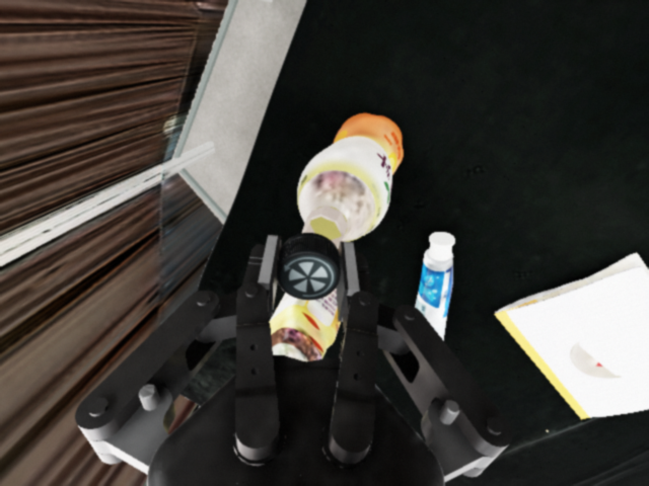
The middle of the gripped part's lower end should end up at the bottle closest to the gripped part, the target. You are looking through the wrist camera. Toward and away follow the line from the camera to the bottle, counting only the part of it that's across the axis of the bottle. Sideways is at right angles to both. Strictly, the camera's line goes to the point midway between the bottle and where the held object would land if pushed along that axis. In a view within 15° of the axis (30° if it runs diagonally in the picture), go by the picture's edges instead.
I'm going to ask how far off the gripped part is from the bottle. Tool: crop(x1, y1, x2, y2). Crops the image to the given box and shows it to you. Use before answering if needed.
crop(270, 200, 390, 320)
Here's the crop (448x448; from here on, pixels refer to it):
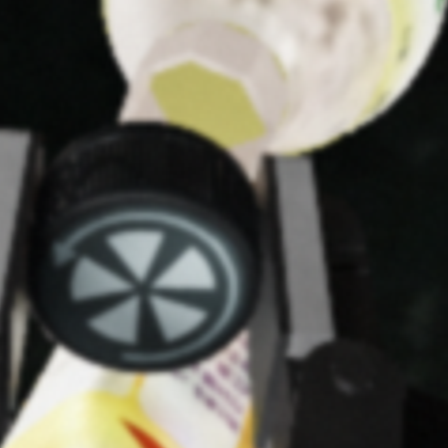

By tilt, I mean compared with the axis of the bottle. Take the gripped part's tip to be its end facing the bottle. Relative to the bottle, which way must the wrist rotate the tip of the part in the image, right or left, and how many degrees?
Right, 14.8 degrees

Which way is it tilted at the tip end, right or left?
left

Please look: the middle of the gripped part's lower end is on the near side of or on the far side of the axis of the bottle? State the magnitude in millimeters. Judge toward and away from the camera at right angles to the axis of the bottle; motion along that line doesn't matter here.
near side, 1.4 mm

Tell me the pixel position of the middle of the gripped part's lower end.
(146, 216)

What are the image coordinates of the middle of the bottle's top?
(196, 126)

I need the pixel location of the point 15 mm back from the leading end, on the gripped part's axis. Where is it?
(143, 283)

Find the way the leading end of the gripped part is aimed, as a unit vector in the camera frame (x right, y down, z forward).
[-0.01, -0.55, 0.84]

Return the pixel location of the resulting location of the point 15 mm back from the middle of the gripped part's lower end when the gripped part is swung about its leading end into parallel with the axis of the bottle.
(113, 277)

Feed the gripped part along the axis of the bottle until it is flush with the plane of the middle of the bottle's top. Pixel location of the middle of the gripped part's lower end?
(199, 119)

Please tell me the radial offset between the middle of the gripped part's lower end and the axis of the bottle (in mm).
1.4 mm
